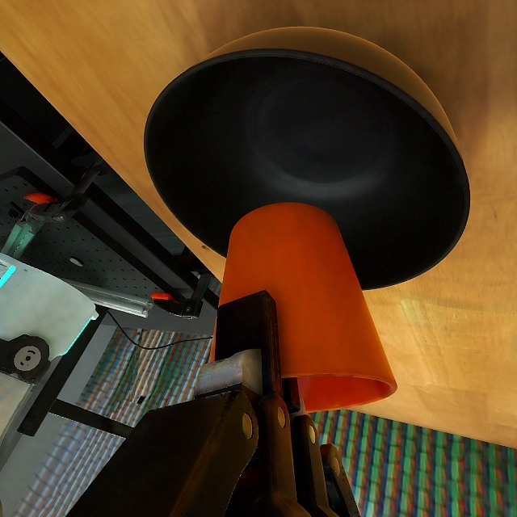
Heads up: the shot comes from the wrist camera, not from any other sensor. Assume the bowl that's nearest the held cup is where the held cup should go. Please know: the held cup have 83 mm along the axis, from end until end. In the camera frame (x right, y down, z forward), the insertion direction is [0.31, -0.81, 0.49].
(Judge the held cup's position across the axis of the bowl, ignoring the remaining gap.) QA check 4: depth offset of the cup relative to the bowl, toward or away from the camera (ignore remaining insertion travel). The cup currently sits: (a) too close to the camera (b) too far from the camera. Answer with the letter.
b
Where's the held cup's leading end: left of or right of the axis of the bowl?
right
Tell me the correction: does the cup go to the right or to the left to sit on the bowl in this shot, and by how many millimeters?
To the left, 1.2 millimeters
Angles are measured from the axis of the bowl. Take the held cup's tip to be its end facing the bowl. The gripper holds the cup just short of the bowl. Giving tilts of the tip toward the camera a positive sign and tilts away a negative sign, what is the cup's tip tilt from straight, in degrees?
-4°
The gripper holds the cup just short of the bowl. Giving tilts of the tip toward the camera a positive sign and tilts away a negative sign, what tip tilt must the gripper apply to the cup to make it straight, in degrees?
+4°
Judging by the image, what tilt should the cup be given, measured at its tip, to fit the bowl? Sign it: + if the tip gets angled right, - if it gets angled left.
20°
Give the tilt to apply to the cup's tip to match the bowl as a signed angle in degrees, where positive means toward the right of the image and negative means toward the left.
+20°
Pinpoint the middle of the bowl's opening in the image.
(289, 211)
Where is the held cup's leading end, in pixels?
(283, 233)
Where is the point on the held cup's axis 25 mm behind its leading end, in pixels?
(287, 274)
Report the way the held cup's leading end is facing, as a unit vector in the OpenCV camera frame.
[-0.04, -0.85, 0.53]
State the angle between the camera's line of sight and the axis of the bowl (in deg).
52
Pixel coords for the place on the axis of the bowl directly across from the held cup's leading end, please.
(282, 231)
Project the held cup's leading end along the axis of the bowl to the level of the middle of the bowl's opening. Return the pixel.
(290, 213)
